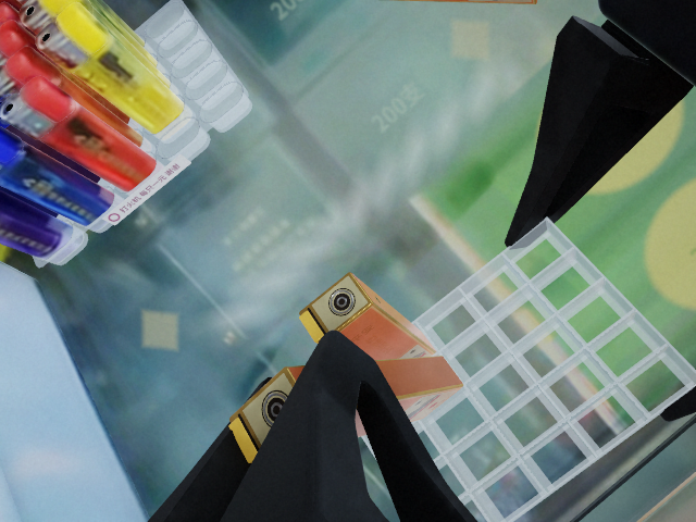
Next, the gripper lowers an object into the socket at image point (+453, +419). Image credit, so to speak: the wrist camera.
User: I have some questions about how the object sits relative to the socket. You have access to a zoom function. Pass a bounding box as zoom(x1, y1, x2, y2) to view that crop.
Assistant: zoom(360, 270, 570, 480)
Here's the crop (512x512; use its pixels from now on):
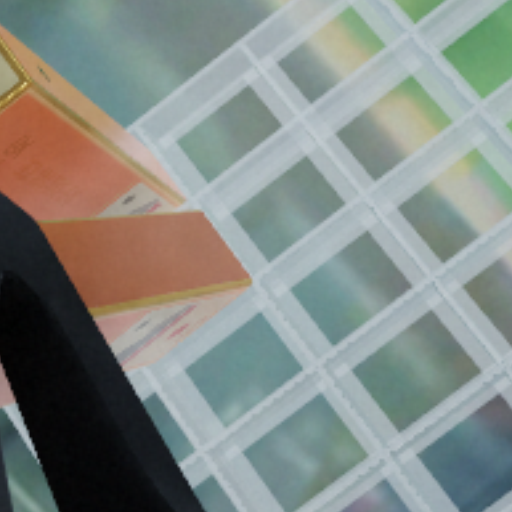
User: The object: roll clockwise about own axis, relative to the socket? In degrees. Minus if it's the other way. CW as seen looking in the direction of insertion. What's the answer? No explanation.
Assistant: +1
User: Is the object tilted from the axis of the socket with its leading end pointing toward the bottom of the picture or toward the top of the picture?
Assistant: up
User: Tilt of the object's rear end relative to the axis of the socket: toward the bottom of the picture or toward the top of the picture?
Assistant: down
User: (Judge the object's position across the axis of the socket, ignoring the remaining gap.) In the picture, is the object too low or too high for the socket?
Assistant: It's too high in the picture.
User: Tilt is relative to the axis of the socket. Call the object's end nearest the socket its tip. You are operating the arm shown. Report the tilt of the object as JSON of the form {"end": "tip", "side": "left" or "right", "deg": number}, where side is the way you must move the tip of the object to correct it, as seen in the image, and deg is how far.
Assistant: {"end": "tip", "side": "left", "deg": 10}
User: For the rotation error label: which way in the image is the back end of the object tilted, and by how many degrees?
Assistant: Left, 10°
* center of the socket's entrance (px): [226, 364]
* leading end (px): [176, 286]
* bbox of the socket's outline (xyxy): [145, 284, 311, 446]
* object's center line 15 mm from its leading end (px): [127, 295]
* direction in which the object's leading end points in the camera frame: [0.50, 0.11, 0.86]
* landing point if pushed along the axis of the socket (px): [215, 307]
